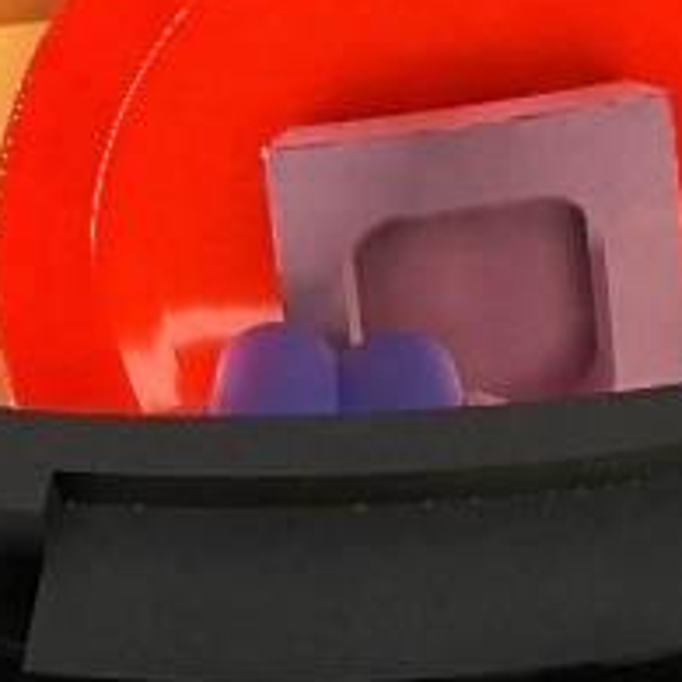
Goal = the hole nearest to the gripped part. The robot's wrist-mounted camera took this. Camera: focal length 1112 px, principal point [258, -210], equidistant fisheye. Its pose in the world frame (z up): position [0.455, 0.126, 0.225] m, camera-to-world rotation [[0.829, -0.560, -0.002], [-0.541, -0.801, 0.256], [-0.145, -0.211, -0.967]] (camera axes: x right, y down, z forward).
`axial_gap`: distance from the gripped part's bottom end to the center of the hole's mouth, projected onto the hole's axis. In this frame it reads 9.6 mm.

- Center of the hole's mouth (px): [481, 330]
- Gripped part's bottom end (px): [331, 428]
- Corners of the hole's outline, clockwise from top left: [337, 222], [597, 186], [620, 427], [365, 461]
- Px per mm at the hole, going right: 6.3
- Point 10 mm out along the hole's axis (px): [485, 347]
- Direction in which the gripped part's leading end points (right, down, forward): [0.05, 0.11, 0.99]
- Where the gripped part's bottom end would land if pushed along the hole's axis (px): [336, 408]
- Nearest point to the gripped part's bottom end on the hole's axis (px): [485, 346]

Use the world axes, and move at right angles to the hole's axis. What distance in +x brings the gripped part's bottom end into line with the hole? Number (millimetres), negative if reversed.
27

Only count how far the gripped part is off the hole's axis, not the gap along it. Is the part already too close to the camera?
No

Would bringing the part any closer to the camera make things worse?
No

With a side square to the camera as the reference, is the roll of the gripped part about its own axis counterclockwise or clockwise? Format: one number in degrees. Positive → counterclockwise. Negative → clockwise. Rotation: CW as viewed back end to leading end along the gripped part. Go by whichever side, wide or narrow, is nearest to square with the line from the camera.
-7.8

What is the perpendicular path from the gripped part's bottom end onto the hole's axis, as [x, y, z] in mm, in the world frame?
[26.7, -1.2, 0.0]

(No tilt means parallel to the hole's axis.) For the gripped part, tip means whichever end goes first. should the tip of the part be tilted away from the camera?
yes

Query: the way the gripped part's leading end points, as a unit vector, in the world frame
[-0.03, 0.14, -0.99]

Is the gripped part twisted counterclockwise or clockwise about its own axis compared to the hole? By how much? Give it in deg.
Clockwise, 12.5°

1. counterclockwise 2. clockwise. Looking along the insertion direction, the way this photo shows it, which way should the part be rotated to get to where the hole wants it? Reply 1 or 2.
1
